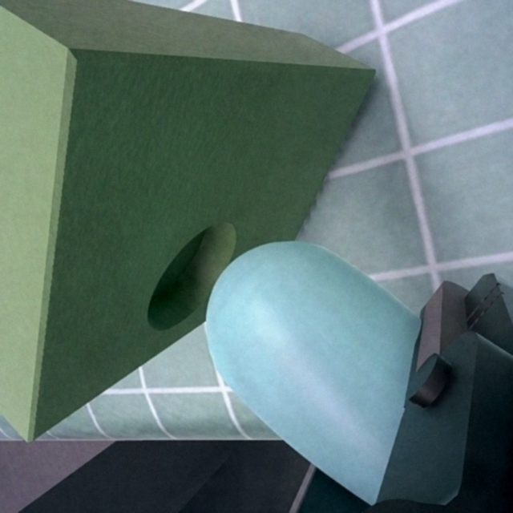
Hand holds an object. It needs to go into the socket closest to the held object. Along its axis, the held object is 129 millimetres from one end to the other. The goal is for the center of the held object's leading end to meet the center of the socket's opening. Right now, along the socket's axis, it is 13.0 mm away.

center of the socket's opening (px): [195, 277]
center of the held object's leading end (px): [228, 273]
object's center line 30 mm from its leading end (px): [348, 375]
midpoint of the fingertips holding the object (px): [427, 409]
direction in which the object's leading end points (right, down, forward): [-0.73, -0.59, 0.33]
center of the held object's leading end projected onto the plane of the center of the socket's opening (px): [181, 238]
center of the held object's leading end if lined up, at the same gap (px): [234, 308]
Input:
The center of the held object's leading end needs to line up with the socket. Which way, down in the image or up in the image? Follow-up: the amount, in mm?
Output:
down, 5.2 mm
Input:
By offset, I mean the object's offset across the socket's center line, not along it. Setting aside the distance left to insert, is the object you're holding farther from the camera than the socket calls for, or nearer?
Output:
Nearer
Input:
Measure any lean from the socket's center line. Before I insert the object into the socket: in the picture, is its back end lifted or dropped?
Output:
Dropped
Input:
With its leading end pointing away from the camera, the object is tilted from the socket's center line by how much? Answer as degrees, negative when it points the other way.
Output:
1
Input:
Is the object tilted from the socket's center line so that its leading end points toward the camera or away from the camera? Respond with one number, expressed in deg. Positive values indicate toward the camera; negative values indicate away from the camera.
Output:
-1
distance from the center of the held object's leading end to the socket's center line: 19.8 mm
